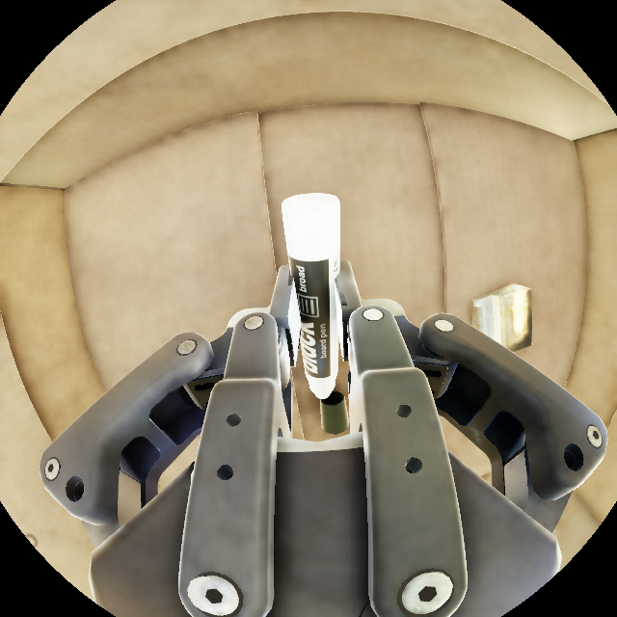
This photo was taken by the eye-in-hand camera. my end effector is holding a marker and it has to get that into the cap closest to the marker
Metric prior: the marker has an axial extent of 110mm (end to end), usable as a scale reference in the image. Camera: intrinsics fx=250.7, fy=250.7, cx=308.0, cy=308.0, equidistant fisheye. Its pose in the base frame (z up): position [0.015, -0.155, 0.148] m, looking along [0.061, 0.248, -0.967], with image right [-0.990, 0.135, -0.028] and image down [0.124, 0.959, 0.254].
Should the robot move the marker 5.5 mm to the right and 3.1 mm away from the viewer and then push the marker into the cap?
Not yet. Tilt the marker's back end 3° to the left and 25° away from the viewer, pivoting on its leading end. Then make that move, and push it straight in.
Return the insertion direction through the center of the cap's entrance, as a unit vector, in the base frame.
[0.00, 1.00, 0.00]
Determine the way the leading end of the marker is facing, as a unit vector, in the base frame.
[0.06, 0.91, -0.42]
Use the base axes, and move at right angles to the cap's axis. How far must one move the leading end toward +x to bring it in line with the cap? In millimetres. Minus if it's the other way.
-5.4
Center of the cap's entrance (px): (332, 398)
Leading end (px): (322, 393)
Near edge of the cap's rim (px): (333, 405)
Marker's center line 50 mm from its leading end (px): (319, 335)
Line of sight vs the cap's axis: 55°
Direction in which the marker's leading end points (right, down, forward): [0.07, 0.77, 0.63]
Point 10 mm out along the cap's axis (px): (330, 385)
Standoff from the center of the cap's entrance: 6.7 mm
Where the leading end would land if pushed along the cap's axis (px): (323, 402)
